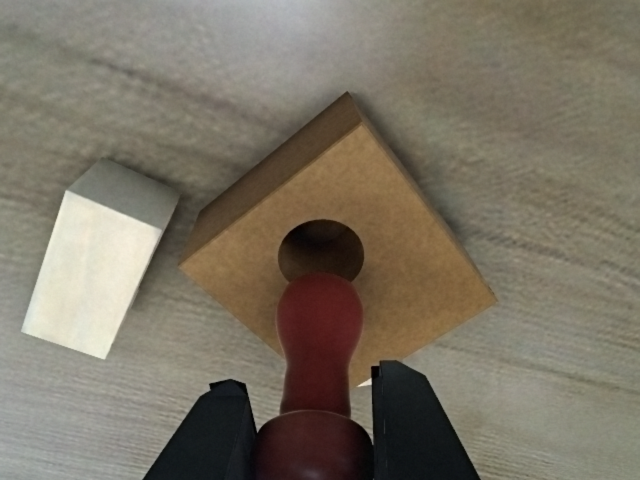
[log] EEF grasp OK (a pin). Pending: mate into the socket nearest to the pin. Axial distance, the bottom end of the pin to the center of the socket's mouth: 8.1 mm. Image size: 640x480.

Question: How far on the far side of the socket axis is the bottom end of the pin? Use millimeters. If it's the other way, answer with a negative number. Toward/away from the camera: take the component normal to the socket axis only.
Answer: +9.1
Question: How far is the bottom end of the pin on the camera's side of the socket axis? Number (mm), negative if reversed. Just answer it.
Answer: -9.1
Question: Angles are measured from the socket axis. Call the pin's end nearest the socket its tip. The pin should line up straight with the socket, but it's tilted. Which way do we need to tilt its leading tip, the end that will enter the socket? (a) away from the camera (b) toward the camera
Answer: a
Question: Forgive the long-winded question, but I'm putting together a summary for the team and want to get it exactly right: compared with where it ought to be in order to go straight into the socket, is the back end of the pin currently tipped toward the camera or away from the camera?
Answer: Away
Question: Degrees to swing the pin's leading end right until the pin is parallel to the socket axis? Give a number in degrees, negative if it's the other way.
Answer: -6
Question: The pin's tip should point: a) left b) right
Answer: a
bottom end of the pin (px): [320, 298]
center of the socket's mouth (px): [321, 258]
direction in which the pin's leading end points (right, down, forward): [0.04, -0.67, 0.75]
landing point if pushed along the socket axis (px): [319, 283]
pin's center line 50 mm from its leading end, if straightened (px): [333, 444]
